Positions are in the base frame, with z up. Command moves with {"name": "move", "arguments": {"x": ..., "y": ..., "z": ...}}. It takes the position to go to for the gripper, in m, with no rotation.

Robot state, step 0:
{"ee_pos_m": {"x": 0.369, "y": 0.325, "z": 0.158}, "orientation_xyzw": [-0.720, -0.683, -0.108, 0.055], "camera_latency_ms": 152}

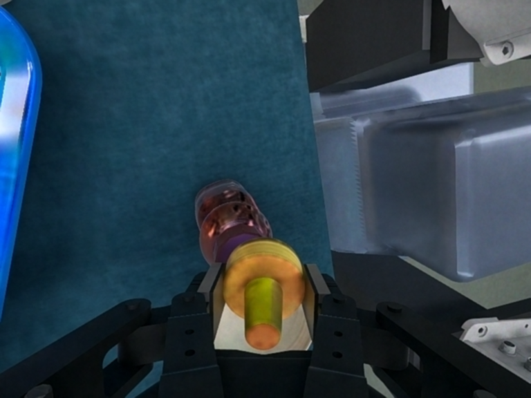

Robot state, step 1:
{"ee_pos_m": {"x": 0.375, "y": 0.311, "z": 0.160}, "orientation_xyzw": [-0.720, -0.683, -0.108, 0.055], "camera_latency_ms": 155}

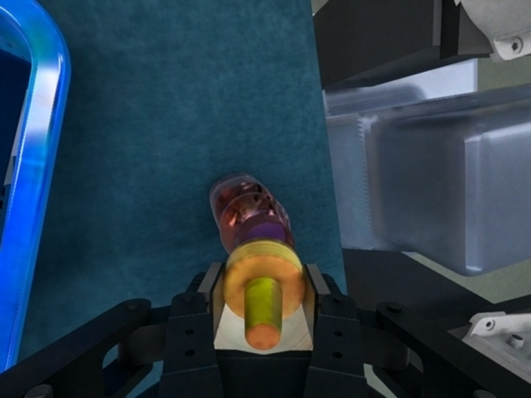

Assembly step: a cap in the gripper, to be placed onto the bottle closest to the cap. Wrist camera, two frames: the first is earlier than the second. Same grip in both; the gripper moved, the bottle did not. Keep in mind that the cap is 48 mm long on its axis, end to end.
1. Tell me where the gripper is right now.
{"x": 0.375, "y": 0.311, "z": 0.160}
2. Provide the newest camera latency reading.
155 ms
